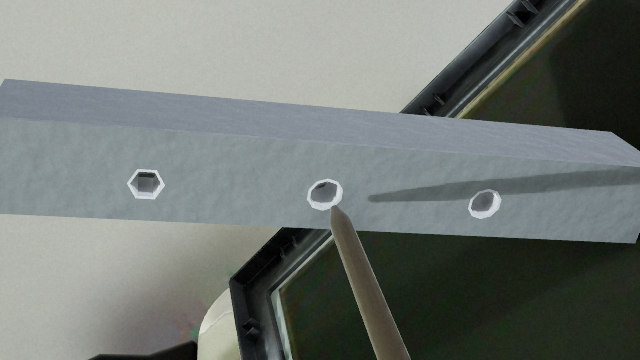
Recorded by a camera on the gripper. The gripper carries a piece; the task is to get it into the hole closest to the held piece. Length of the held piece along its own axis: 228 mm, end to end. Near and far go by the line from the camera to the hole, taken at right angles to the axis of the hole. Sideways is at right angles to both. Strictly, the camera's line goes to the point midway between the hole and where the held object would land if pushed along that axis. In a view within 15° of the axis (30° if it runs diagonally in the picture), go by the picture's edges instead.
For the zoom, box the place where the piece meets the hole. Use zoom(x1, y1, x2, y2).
zoom(270, 140, 400, 270)
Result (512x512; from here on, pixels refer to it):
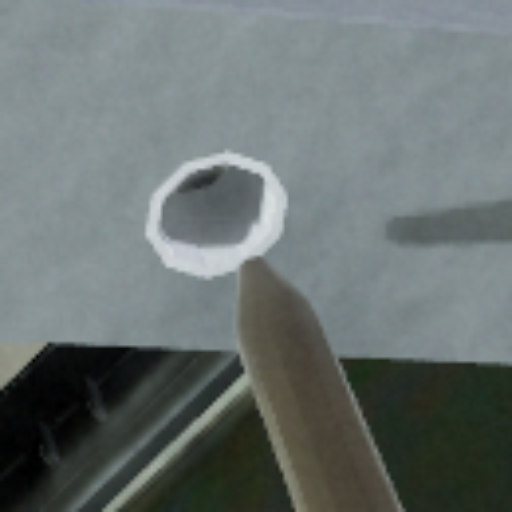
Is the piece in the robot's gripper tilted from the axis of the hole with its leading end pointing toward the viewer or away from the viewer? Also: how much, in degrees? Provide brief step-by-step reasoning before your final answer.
If it were straight, the piece would be seen about 30° from end-on
It's seen about 26° from end-on
Its back end leans 30 - 26 = 4° toward the viewer, so its leading end points away from the viewer
Answer: away, 4 deg
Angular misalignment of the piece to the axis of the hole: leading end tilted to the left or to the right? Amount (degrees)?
right, 1 deg
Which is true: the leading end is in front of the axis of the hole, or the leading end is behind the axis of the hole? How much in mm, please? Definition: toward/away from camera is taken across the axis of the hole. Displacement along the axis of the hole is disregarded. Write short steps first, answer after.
Leading end at (254, 272), hole at (216, 215)
Gap along the axis ≈ 4.8 mm
Pushed straight in, it lands at (239, 239)
Its miss has a component of 31.0 px away from the viewer
Scale that way ≈ 13.23 px/mm
Offset = 31.0 / 13.23 = 2.3 mm
Answer: behind, 2.3 mm
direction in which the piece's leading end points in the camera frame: [-0.15, -0.37, 0.92]
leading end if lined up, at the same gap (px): (231, 248)
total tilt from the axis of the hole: 5 deg
